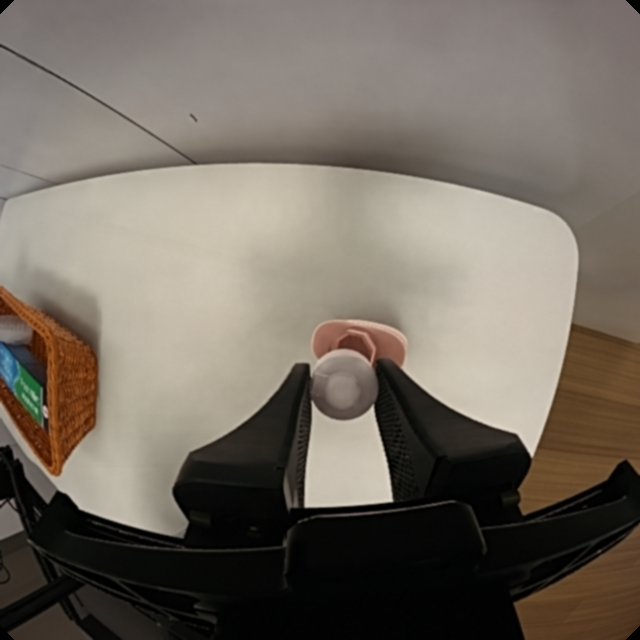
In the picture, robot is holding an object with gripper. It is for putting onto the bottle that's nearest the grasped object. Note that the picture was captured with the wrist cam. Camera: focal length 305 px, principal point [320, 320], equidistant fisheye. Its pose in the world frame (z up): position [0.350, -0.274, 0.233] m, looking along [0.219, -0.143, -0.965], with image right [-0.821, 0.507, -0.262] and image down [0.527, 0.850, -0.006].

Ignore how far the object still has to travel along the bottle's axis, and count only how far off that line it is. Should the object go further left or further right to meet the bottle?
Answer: right
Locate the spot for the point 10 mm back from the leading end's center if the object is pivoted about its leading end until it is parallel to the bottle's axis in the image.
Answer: [338, 383]
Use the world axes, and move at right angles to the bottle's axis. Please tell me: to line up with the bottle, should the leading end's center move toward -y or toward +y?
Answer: -y
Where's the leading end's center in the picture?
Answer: [343, 379]
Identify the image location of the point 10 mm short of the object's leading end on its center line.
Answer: [343, 386]
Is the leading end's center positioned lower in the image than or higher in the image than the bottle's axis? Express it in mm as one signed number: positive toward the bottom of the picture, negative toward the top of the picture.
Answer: 9.9
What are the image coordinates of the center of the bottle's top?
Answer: [349, 353]
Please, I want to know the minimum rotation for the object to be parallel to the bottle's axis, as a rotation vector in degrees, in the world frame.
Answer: [11, 8, 0]
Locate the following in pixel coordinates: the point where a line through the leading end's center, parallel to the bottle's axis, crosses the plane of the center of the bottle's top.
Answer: [345, 376]
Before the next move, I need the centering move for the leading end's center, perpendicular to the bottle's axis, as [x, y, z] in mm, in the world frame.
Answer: [-6.7, -7.5, 0.0]
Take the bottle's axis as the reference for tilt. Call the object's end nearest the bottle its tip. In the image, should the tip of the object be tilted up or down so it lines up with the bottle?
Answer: down
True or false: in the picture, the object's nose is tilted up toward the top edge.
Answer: True
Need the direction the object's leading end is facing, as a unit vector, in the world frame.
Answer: [0.14, -0.19, -0.97]
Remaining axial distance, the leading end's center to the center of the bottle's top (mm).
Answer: Unclear from nearly end-on: roughly 0 to 9 mm. A look from the side would help.
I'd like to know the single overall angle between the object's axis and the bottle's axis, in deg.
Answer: 14
